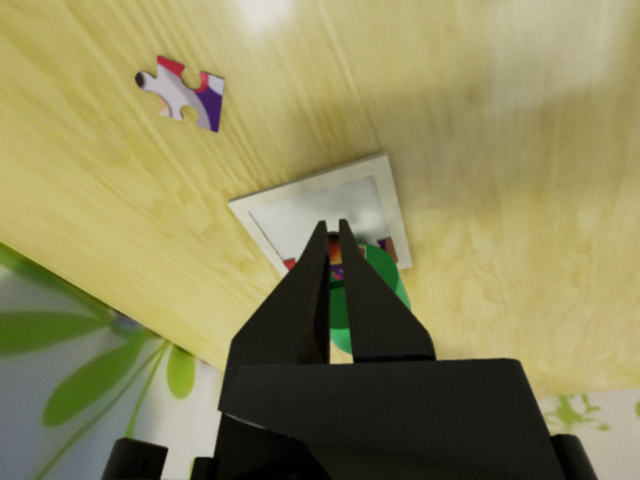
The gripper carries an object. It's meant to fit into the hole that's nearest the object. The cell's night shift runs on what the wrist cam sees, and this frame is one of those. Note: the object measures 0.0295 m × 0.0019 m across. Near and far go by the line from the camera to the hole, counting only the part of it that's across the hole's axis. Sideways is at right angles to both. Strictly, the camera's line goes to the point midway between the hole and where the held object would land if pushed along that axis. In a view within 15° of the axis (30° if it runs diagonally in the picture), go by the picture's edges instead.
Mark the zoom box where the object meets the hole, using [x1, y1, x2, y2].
[240, 170, 390, 320]
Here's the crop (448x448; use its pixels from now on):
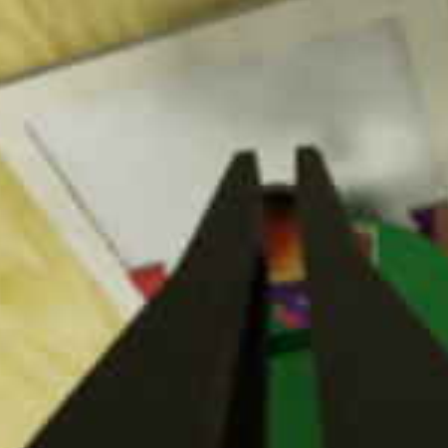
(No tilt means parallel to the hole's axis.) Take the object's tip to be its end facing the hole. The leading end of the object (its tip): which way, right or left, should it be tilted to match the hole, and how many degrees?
Right, 10°
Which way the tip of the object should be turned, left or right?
It should be turned to the right.
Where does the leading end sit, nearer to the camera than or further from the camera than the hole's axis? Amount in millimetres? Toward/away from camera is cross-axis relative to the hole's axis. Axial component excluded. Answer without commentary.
Nearer, 4.6 mm
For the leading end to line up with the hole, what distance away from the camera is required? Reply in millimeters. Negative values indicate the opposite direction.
4.6
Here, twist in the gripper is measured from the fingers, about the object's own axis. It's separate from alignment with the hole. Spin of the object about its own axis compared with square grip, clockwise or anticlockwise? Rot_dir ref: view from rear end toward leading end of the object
Clockwise
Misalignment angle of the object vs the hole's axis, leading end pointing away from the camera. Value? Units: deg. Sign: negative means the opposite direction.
16
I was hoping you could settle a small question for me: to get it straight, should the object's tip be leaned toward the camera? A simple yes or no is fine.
Yes
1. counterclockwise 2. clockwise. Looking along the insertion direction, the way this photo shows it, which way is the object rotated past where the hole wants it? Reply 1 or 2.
2
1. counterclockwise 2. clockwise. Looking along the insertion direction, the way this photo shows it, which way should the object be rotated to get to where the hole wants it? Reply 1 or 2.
1
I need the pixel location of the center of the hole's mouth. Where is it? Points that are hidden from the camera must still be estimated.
[320, 334]
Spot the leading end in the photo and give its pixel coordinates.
[303, 324]
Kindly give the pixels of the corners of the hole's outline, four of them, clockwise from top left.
[250, 340], [393, 306], [396, 328], [250, 362]
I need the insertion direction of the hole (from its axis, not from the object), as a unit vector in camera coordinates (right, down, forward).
[0.39, 0.64, 0.66]
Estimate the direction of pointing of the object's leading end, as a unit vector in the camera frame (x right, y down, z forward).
[0.13, 0.54, 0.83]
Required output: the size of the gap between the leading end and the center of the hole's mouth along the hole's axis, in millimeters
11.6 mm
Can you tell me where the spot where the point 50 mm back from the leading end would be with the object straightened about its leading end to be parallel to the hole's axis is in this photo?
[200, 160]
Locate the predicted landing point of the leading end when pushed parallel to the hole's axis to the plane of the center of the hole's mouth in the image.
[322, 353]
